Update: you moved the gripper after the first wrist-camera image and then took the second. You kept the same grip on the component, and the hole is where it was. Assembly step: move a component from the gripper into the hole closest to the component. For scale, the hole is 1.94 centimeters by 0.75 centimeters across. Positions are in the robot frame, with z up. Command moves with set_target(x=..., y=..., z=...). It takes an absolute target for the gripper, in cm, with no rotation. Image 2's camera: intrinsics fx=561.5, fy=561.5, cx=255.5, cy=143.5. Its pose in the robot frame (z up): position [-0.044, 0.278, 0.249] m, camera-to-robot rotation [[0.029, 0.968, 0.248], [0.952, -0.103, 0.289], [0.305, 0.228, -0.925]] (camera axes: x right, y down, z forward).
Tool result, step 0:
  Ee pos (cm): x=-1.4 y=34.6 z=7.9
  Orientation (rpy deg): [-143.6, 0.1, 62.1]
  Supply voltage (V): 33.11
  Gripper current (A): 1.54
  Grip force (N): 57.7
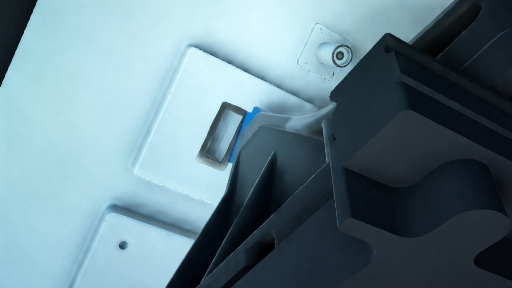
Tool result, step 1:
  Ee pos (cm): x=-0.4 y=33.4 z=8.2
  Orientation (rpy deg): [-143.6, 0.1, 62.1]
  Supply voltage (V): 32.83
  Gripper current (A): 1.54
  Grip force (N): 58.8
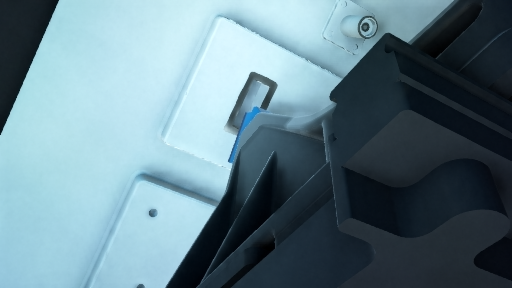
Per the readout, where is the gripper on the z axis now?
8.2 cm
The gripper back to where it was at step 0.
set_target(x=-1.4, y=34.6, z=7.9)
